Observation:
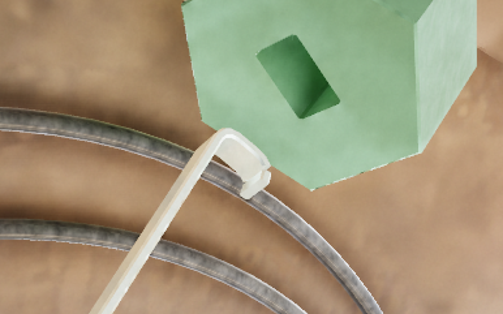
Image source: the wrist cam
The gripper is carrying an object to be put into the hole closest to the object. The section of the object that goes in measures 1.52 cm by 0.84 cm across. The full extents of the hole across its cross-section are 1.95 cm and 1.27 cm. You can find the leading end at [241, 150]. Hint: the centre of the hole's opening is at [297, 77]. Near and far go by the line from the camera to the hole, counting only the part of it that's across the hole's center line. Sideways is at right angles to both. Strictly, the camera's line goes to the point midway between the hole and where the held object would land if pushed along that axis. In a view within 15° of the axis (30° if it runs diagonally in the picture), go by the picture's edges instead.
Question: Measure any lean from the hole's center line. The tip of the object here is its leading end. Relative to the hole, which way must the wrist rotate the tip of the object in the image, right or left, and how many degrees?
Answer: Right, 5.6 degrees
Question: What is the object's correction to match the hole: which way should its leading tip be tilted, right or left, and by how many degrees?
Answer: Right, 5.6 degrees
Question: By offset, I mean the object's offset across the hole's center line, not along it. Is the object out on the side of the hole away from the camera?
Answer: No
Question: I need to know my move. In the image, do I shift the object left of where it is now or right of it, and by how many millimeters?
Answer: Left of it, 1 mm
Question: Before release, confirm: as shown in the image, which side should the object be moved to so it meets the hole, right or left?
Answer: Left
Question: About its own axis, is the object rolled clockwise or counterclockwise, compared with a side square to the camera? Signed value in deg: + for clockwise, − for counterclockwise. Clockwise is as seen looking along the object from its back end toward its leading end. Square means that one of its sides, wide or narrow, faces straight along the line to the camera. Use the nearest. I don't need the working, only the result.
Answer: 13.2
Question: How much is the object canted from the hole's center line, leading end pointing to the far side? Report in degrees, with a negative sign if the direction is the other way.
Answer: -3.4
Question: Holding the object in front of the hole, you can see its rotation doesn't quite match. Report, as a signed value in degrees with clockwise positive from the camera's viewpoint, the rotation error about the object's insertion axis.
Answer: -13.5 degrees
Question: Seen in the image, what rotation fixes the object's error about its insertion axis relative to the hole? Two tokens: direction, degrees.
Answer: clockwise 13.5
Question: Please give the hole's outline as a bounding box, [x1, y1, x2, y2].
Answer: [253, 32, 341, 120]
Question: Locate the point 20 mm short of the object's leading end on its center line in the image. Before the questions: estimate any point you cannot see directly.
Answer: [202, 214]
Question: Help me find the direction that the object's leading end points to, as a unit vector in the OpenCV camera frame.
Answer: [0.48, -0.69, 0.55]
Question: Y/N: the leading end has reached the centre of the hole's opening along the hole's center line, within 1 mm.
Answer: No
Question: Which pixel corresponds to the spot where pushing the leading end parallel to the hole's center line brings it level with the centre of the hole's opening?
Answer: [304, 73]
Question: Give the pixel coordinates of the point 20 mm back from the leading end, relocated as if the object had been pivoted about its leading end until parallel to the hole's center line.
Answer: [196, 205]
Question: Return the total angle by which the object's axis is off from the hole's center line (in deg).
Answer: 6.6°
